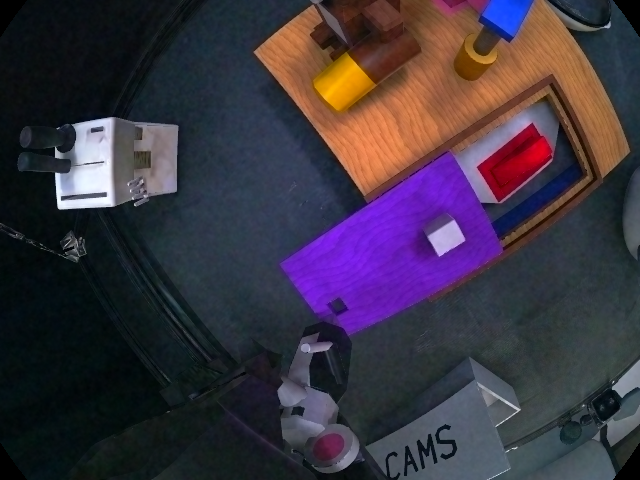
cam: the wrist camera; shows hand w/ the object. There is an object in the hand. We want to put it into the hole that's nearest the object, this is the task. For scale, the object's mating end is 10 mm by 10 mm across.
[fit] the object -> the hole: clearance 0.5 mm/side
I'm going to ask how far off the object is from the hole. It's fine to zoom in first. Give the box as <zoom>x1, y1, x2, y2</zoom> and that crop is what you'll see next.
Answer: <zoom>280, 270, 400, 390</zoom>
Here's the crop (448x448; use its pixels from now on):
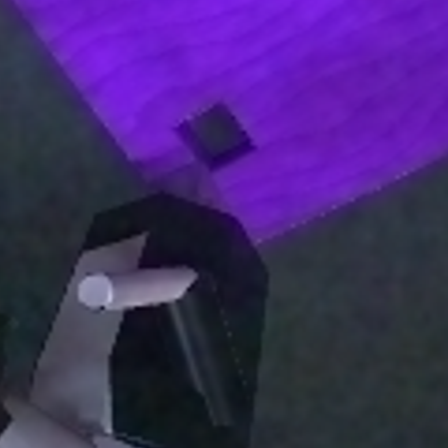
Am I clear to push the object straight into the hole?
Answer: No. Swing the object's rear end 6° to the left and 2° away from the viewer, pivoting on its leading end. Roll it 8° anticlockwise, as seen from its rear end. Move the object 7 mm away from the viewer. Then push it straight in.
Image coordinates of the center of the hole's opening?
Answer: (214, 138)
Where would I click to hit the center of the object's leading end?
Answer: (193, 182)
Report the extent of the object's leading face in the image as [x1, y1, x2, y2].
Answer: [159, 155, 225, 209]
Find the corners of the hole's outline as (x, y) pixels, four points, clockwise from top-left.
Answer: (172, 127), (222, 101), (256, 149), (206, 173)
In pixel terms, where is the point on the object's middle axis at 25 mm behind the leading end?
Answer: (170, 275)
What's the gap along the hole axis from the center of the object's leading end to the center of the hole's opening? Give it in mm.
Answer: 26 mm
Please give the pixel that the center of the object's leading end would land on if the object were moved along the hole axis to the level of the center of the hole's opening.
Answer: (225, 110)
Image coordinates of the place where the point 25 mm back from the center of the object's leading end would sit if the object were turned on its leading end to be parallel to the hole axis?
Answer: (151, 272)
